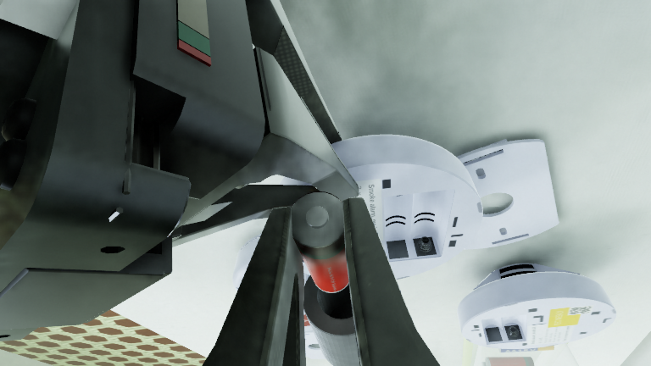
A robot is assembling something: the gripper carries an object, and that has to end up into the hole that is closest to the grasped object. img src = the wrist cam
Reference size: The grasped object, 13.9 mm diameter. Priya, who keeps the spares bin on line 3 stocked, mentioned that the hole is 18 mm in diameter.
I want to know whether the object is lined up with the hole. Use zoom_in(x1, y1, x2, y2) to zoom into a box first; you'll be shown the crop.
zoom_in(220, 150, 430, 360)
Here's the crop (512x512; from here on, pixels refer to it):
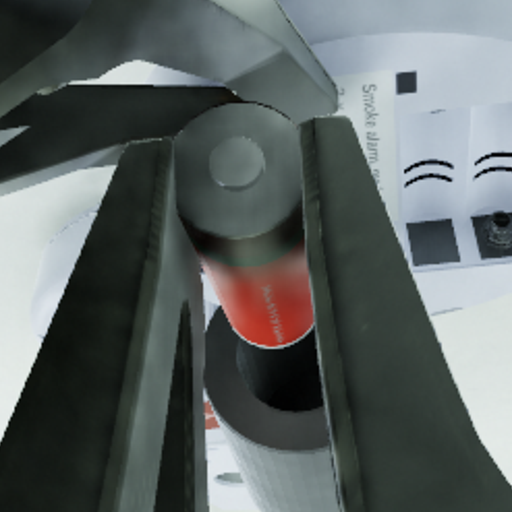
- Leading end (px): (272, 299)
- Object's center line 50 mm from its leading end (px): (236, 161)
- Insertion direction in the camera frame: [0.13, 0.67, 0.73]
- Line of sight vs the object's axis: 15 deg
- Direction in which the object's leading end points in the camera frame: [0.08, 0.48, 0.87]
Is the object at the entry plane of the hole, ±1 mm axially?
No
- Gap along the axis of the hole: 8.4 mm
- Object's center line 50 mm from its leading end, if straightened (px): (216, 62)
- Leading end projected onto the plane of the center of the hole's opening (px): (279, 325)
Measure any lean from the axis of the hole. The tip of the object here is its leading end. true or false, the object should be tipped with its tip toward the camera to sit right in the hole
true
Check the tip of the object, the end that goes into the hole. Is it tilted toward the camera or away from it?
Away from it
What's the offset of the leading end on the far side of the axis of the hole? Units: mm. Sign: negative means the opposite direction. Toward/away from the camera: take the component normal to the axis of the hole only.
4.5
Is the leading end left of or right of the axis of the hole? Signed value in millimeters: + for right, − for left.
-1.8
